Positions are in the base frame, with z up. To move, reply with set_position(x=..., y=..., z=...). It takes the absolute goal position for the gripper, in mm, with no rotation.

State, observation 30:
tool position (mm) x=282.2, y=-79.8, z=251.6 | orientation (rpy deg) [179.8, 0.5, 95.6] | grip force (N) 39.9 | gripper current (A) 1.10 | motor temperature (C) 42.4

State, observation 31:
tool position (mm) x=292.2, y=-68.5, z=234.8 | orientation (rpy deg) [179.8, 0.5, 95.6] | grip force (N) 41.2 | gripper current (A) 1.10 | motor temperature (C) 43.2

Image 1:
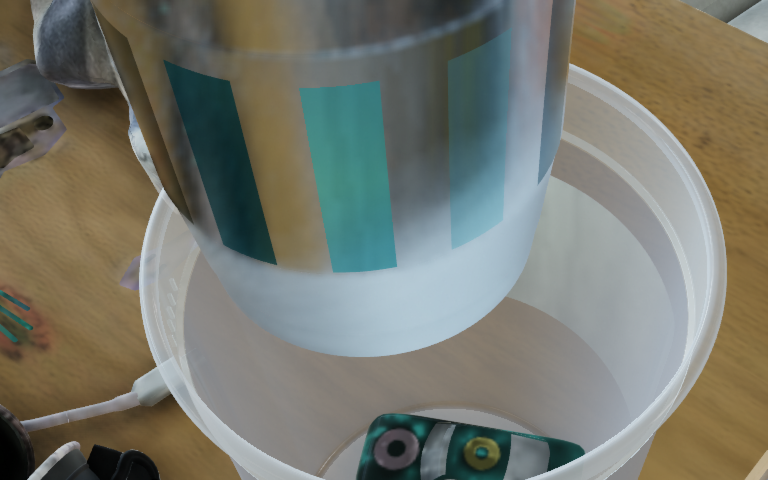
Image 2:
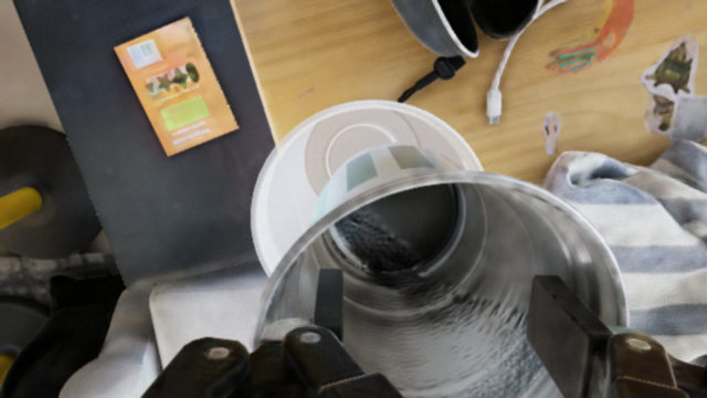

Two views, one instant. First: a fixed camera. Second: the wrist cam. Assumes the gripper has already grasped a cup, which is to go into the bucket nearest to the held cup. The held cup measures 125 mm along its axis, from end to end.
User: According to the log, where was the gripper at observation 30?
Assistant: x=282.2, y=-79.8, z=251.6
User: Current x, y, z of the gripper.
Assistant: x=292.2, y=-68.5, z=234.8
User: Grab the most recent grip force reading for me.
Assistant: 41.2 N
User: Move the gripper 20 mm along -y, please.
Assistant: set_position(x=292.2, y=-88.5, z=234.8)
